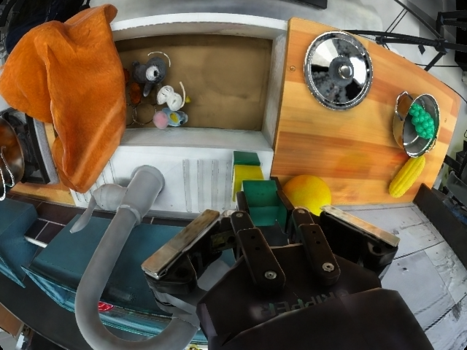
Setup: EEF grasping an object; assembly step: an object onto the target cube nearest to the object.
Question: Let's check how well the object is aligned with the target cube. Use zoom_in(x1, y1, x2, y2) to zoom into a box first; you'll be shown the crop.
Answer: zoom_in(200, 150, 300, 250)
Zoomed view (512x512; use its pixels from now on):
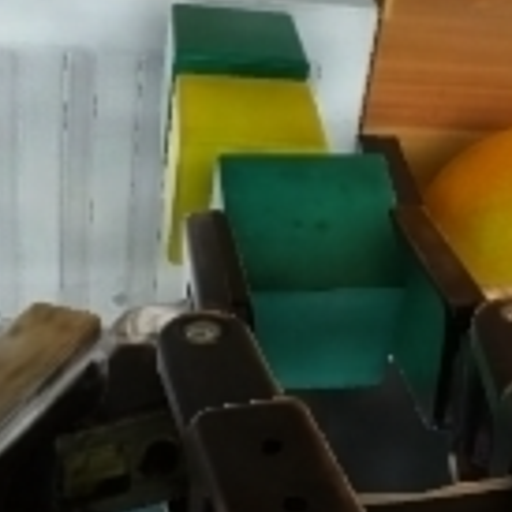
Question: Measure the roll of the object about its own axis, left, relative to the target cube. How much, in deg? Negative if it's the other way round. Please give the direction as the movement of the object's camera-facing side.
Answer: 2.2
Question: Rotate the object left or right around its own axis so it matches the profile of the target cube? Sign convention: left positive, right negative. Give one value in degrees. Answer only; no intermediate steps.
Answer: -2.2
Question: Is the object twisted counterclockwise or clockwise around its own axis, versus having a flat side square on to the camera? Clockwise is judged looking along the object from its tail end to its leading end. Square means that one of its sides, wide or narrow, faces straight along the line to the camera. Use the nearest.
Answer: Clockwise
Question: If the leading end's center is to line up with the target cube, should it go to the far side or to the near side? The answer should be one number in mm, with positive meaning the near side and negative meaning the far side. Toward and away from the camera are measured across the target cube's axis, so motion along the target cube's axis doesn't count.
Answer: -7.2
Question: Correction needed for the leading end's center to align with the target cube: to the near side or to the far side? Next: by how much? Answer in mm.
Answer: 7.2 mm to the far side
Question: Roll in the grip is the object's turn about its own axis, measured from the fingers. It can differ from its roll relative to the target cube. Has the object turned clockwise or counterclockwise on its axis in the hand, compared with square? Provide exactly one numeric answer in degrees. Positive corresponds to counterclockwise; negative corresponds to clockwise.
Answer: -2.4
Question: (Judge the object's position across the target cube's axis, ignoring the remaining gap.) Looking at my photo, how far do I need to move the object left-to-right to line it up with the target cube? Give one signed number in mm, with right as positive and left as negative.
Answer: -8.0 mm
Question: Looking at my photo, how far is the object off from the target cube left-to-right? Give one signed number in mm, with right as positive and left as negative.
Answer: +8.0 mm
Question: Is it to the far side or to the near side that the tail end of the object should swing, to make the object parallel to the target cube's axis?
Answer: Near side
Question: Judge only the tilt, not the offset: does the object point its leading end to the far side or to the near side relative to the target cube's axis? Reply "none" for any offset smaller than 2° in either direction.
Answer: Near side
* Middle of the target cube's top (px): [247, 211]
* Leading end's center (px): [290, 209]
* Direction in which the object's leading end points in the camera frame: [-0.05, -0.69, 0.72]
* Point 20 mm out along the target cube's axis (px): [257, 275]
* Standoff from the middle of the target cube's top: 12.1 mm
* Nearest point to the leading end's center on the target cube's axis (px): [253, 248]
